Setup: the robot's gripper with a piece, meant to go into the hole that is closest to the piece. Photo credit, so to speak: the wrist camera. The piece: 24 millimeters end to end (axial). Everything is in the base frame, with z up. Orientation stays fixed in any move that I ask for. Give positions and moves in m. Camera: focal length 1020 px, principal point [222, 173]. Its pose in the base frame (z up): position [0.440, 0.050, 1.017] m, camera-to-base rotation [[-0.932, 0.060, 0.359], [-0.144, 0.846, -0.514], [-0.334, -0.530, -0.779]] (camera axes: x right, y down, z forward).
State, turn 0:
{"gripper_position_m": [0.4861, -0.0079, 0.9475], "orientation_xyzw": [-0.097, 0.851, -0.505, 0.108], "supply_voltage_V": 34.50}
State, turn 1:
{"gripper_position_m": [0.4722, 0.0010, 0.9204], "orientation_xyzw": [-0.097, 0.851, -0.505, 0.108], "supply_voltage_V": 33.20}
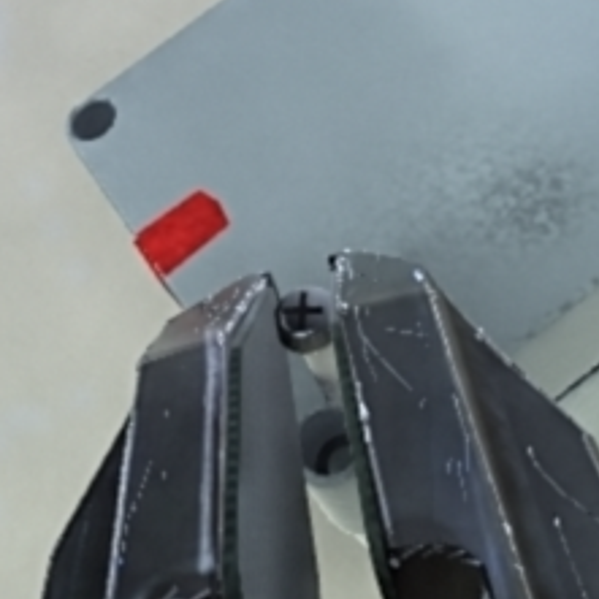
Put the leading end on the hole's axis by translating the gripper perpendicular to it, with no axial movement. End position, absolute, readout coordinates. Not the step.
[0.4746, 0.0054, 0.9204]
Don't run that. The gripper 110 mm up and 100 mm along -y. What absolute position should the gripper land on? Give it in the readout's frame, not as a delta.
[0.4722, -0.0990, 1.0304]
